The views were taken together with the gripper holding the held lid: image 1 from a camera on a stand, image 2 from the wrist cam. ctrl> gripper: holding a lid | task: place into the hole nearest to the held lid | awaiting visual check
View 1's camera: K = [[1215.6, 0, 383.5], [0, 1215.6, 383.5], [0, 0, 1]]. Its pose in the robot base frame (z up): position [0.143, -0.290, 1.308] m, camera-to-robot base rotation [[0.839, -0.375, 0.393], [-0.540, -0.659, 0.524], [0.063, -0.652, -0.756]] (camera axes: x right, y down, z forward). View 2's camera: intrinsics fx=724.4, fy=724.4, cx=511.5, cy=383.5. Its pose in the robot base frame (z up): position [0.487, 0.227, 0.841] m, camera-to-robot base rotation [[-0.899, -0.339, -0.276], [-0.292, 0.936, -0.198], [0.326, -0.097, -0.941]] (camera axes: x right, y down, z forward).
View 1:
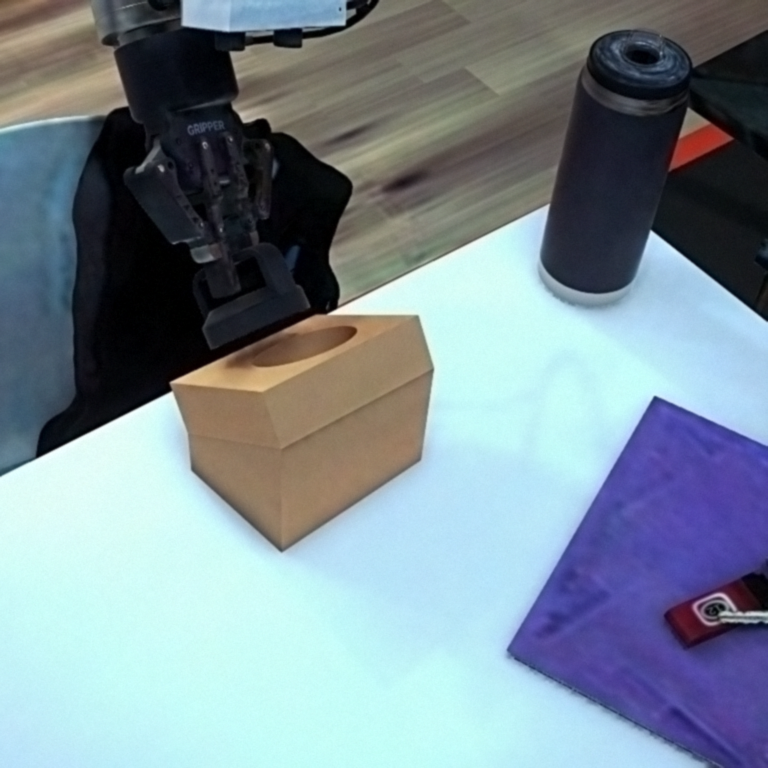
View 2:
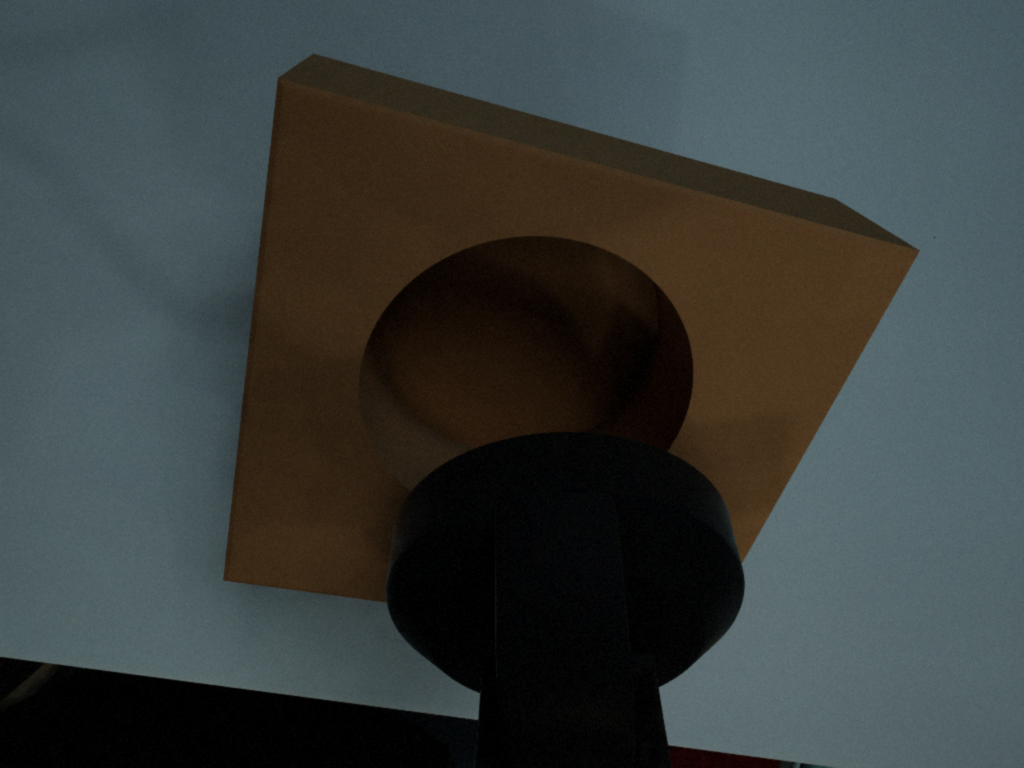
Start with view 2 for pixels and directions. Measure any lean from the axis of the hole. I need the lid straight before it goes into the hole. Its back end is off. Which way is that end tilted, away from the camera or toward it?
Away from the camera.
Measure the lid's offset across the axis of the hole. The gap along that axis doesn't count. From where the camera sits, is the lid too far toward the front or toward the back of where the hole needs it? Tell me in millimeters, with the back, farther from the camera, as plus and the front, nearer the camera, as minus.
+29.5 mm
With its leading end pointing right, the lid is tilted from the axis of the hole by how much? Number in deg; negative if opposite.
6.4
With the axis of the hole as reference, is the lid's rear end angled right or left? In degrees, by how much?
Left, 6.4°
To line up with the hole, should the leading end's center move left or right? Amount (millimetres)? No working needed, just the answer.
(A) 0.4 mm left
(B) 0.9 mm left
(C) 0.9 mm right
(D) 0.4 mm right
B
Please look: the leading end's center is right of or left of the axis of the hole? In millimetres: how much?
Right, 0.9 mm
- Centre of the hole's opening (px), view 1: (304, 346)
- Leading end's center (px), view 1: (260, 328)
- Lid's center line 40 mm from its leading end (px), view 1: (237, 275)
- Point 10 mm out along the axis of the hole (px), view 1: (300, 332)
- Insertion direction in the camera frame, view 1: [0.28, 0.92, 0.27]
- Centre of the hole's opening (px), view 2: (528, 397)
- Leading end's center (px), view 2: (560, 546)
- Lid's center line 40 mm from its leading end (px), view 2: (570, 726)
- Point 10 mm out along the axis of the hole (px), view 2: (532, 421)
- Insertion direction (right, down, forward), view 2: [-0.08, -0.50, 0.86]
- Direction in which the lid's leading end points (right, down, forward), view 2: [0.00, -0.67, 0.74]
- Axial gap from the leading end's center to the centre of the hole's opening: 18.2 mm
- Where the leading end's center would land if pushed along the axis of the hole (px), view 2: (550, 495)
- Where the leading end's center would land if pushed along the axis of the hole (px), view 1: (268, 352)
